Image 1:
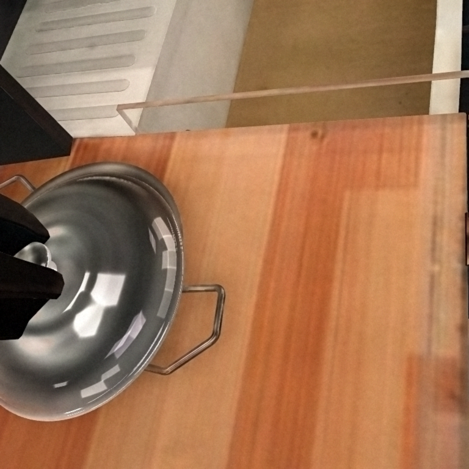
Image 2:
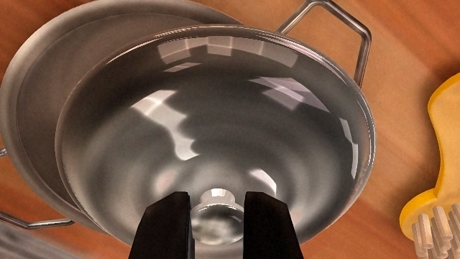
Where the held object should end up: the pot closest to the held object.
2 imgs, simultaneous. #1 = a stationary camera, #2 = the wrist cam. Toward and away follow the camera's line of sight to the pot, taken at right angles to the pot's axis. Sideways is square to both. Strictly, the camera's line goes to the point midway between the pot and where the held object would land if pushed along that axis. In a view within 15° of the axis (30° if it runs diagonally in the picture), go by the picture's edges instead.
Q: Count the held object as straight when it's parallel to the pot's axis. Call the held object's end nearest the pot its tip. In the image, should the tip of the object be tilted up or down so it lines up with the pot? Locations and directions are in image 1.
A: down
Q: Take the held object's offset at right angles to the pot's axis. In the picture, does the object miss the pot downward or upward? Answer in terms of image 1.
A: It misses downward in the picture.
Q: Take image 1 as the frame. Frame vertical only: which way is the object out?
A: Toward the bottom
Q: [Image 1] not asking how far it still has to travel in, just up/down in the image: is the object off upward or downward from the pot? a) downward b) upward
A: a
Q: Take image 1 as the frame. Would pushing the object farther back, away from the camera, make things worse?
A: No
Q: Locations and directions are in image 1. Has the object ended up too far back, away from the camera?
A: No
